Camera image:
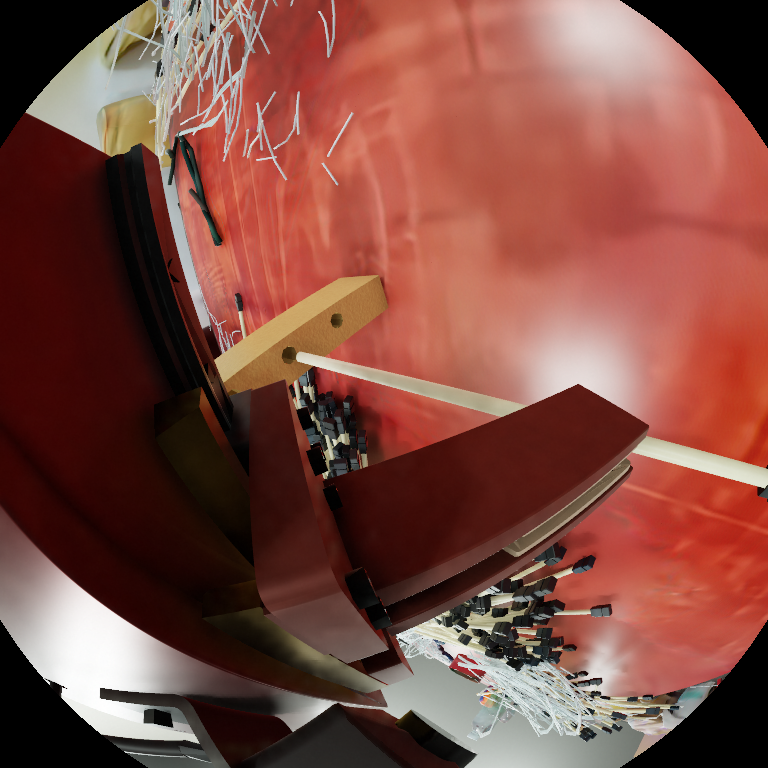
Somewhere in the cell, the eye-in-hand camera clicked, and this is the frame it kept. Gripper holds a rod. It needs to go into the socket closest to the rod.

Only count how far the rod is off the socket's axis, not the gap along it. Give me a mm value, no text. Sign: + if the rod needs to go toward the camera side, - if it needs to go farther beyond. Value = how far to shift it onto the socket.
-1.5
